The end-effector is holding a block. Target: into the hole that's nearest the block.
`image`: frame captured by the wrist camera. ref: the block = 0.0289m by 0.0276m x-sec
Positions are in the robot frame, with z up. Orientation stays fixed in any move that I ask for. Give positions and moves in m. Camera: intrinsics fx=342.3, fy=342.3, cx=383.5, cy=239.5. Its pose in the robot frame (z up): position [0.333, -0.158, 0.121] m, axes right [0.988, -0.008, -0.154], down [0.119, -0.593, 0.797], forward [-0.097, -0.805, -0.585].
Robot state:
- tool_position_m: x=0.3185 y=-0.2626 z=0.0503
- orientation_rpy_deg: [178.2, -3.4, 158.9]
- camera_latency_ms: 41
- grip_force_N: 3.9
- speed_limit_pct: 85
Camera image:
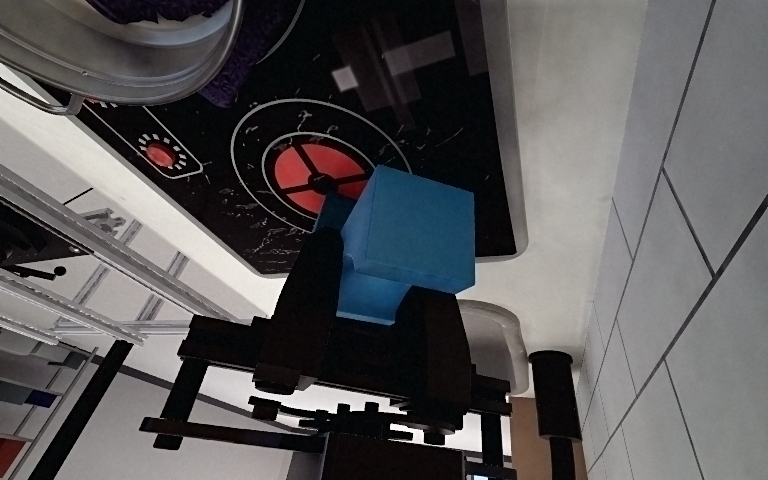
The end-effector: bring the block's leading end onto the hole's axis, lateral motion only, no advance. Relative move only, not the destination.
x=0.0007 y=-0.0003 z=-0.0020
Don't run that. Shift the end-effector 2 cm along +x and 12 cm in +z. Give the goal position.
x=0.3385 y=-0.2626 z=0.1703
